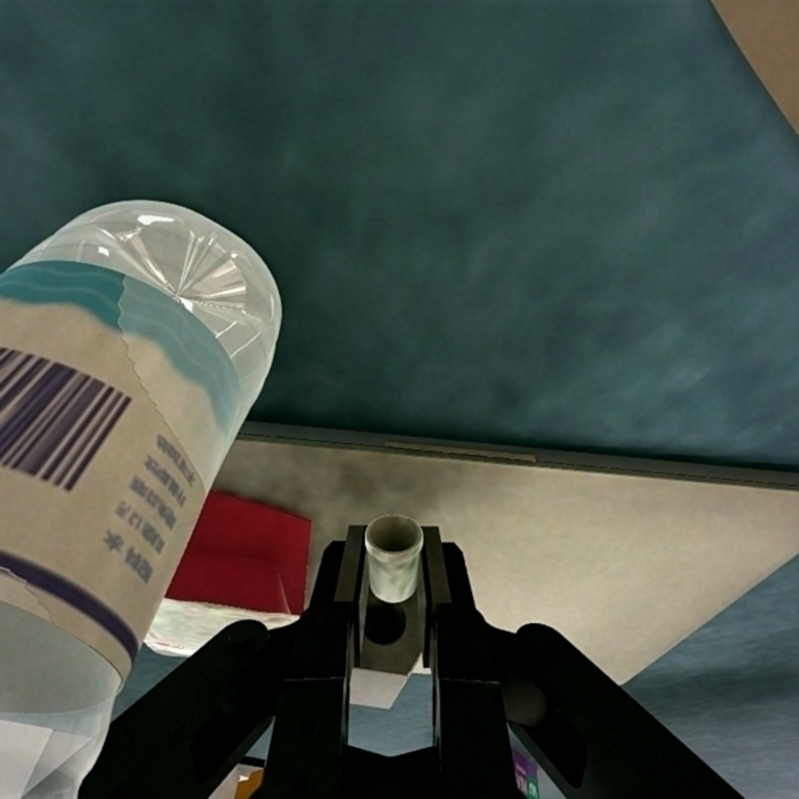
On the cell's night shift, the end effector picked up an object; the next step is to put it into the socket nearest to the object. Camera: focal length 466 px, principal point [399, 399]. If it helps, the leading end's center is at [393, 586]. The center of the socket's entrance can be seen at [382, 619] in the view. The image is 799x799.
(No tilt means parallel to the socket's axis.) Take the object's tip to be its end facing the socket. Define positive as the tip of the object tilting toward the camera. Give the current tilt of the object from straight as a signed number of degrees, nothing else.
12

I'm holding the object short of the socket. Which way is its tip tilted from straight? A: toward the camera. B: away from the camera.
A

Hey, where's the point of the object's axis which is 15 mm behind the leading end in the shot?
[393, 550]

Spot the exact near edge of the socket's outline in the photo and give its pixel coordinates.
[374, 642]

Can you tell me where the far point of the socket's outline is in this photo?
[390, 597]

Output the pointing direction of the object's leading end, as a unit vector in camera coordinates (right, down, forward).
[-0.02, 0.89, 0.45]

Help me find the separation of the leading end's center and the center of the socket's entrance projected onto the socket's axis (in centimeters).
2.5

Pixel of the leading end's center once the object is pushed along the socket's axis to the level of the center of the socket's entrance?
[381, 619]

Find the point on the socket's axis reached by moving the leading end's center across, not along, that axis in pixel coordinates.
[394, 586]
